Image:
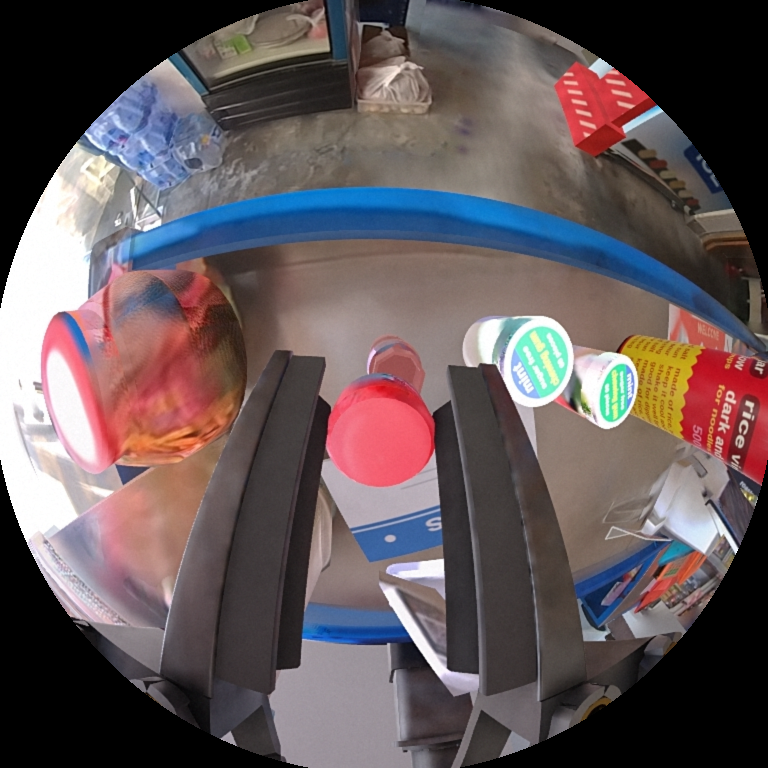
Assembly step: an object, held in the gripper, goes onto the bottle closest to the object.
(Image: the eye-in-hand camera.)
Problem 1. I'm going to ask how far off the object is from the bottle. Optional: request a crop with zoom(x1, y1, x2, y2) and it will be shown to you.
zoom(300, 300, 480, 480)
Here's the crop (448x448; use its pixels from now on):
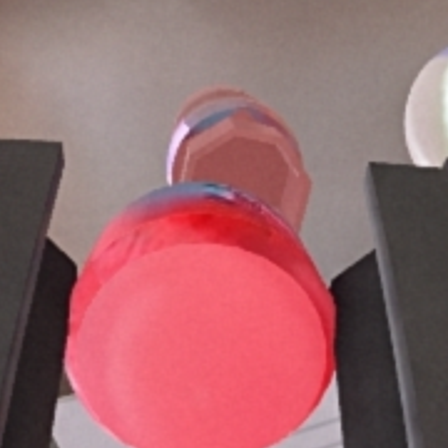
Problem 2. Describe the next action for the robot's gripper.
Move the object 8.6 mm right and 5.3 mm up in the image. Then guide it straight on.
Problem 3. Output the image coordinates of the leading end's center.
(199, 293)
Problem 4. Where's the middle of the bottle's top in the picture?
(245, 194)
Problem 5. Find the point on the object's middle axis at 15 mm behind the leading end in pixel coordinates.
(200, 344)
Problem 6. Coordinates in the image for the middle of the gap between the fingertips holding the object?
(209, 230)
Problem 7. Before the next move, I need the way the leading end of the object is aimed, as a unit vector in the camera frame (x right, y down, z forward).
[-0.02, -0.24, 0.97]
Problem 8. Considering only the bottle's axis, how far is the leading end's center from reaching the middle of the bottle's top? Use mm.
Unclear when looking along the axis: roughly 25 to 38 mm. A look from the side would help.
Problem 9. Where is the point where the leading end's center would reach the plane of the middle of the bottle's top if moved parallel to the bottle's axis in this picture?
(196, 224)
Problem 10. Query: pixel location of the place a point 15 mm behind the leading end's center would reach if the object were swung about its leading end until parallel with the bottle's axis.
(201, 343)
